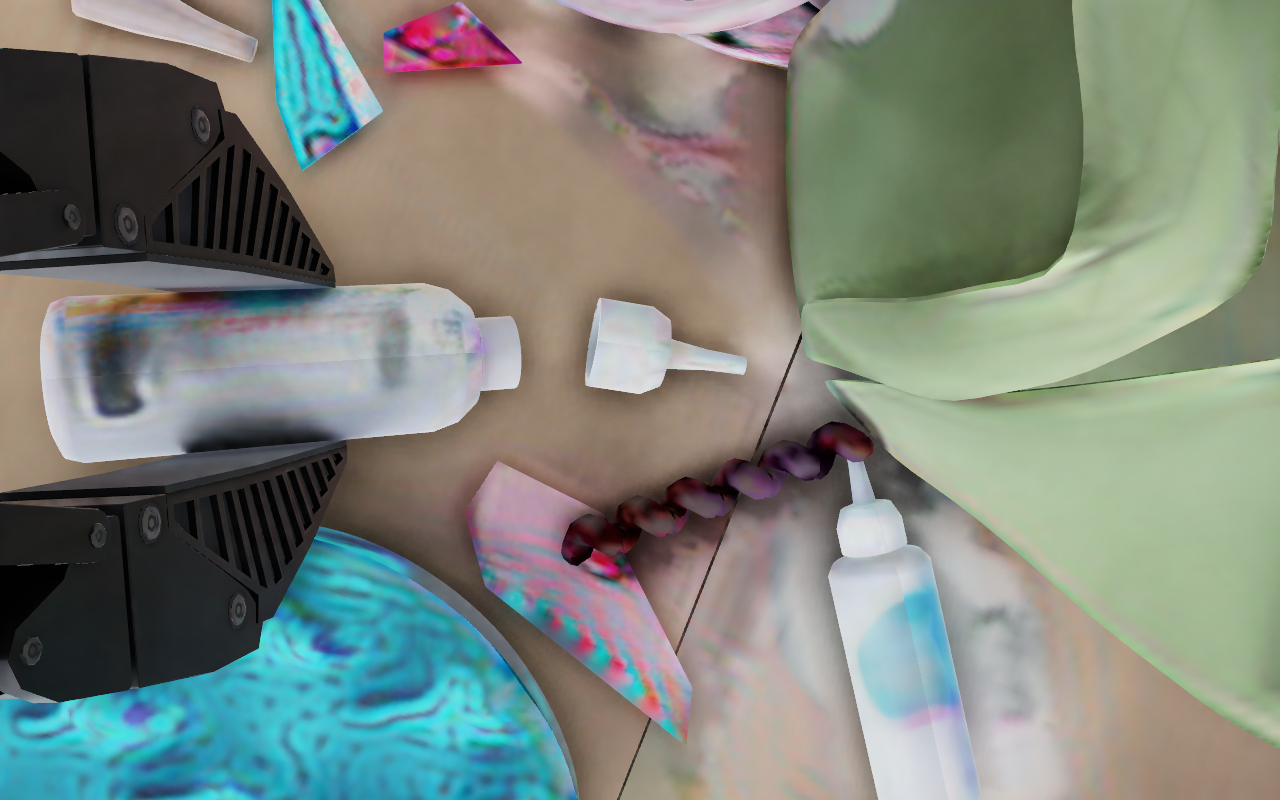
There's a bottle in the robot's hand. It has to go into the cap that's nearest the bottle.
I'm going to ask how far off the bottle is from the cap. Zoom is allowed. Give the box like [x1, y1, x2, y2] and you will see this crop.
[230, 70, 660, 500]
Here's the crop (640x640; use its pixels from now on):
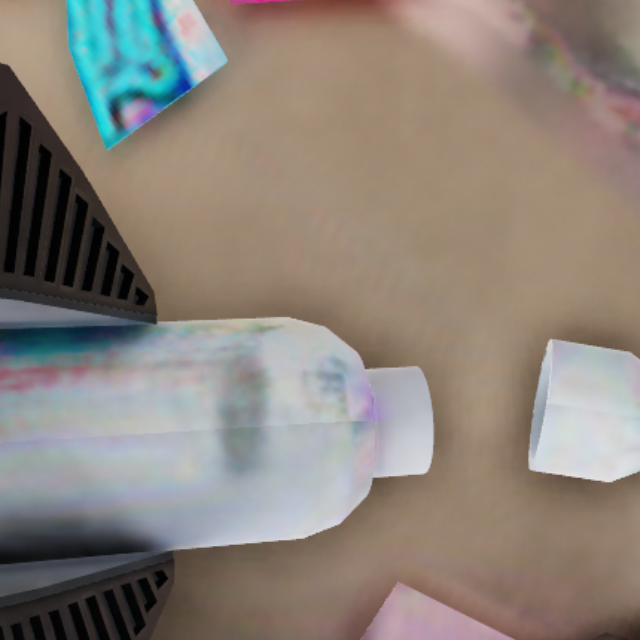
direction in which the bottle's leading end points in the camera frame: [0.93, -0.08, 0.36]
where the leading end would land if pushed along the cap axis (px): (539, 438)

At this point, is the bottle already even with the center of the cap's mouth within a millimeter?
no
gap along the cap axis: 17.5 mm

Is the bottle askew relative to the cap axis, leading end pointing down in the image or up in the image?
up

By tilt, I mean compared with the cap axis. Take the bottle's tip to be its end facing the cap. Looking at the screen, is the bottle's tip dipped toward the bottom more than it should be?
No

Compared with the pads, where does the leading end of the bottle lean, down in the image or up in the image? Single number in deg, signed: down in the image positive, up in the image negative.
-1

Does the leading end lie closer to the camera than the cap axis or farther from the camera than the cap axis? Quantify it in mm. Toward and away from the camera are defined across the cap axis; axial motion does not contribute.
Hard to tell from this view: somewhere between 13.0 mm closer and 3.0 mm closer. A closer look or another angle would help.

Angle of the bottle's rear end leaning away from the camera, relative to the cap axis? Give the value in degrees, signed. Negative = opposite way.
-13

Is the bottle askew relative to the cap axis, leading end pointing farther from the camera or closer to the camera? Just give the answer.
farther

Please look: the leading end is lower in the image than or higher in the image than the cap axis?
lower

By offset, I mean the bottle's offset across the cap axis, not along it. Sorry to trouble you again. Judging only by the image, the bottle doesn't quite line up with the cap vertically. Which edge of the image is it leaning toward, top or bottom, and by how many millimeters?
Bottom, 5.0 mm
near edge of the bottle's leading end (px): (433, 420)
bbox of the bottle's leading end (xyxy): [406, 366, 433, 473]
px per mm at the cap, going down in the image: 6.7
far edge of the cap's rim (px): (535, 404)
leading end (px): (419, 420)
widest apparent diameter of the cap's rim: 112 px
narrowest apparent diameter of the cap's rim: 11 px
